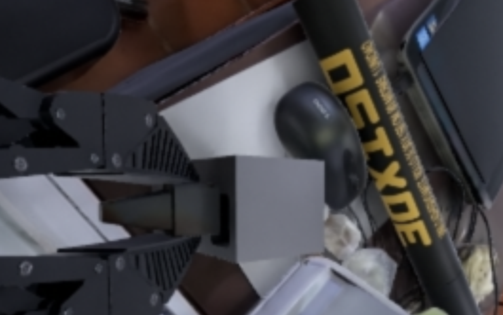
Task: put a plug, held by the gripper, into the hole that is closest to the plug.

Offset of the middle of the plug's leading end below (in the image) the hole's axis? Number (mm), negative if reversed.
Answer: -6.0
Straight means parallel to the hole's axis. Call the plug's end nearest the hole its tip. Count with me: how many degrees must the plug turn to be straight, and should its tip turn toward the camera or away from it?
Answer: 4 degrees, away from the camera.
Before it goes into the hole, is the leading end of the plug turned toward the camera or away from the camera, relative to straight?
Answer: toward
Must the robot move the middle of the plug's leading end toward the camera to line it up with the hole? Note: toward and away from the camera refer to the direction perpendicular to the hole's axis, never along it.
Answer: Yes
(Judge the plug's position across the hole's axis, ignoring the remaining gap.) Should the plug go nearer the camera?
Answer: Yes
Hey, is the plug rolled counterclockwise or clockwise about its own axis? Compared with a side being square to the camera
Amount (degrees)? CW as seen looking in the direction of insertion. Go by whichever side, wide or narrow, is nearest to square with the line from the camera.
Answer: Clockwise, 5°
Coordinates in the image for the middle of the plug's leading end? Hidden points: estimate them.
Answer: (212, 208)
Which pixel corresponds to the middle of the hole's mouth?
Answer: (219, 220)
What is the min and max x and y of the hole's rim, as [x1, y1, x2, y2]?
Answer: [210, 193, 229, 248]
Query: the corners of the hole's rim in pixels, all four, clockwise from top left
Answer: (210, 193), (229, 194), (229, 248), (210, 244)
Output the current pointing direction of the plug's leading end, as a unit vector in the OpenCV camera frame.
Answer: [0.78, -0.05, 0.63]
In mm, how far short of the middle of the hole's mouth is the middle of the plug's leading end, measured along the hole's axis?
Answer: 1.7 mm
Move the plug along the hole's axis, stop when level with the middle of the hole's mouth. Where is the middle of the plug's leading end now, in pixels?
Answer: (215, 208)
